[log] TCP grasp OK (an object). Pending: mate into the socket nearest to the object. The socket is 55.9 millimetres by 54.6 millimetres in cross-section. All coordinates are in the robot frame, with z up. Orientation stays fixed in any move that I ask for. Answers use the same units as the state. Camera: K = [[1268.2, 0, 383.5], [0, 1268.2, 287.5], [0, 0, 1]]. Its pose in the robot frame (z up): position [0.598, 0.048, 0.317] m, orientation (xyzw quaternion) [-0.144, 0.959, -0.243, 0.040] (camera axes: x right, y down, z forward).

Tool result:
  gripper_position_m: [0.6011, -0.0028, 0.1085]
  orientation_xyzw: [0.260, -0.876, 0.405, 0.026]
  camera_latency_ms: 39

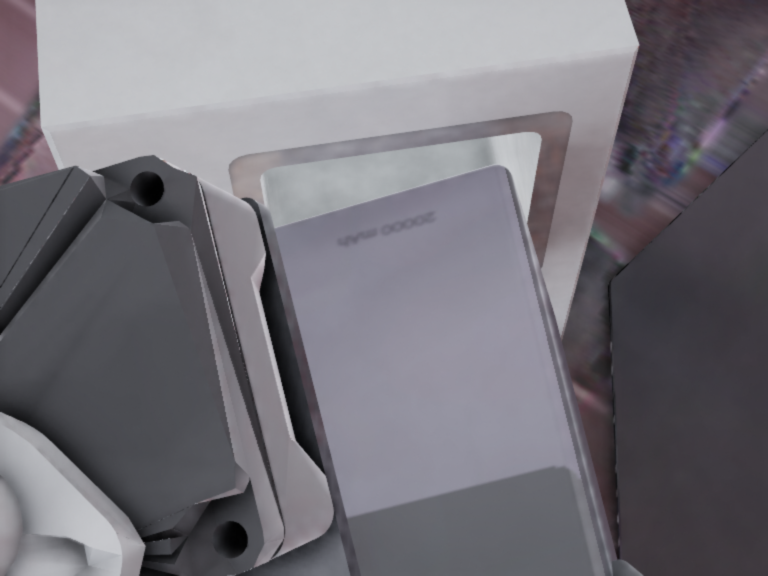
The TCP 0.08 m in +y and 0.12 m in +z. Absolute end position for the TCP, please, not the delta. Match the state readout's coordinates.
[0.6011, 0.0772, 0.2285]
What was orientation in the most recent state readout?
[0.260, -0.876, 0.405, 0.026]
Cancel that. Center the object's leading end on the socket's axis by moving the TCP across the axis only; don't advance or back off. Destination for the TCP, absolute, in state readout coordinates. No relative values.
[0.6021, -0.0023, 0.1125]
